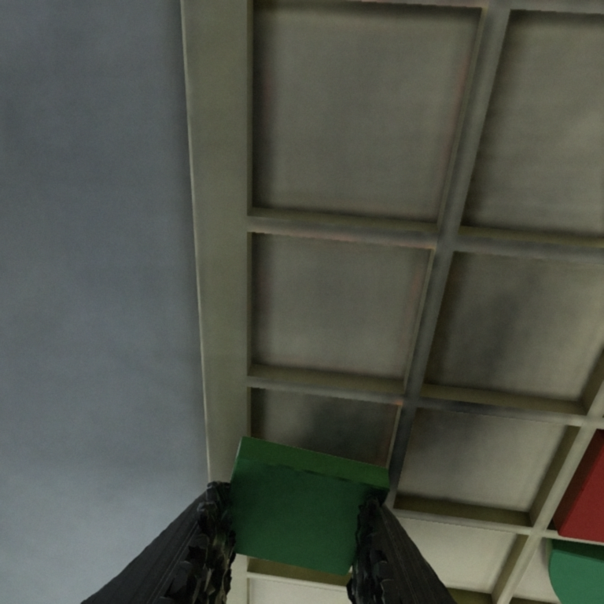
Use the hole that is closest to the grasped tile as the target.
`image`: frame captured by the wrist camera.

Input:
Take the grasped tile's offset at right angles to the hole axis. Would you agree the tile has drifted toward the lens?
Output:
No
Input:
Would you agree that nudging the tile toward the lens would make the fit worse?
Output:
No
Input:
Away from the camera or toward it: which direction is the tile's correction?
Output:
Toward the camera.
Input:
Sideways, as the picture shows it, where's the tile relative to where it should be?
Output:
Too far left
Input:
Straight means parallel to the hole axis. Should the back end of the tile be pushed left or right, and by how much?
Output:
Left, 3°
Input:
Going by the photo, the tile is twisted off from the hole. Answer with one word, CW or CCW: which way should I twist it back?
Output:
CCW
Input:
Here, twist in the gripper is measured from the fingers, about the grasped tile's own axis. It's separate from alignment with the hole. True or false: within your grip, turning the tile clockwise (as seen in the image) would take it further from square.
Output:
True
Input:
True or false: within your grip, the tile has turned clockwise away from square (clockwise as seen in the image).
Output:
True
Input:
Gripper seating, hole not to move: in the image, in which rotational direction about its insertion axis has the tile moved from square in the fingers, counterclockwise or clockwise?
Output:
Clockwise
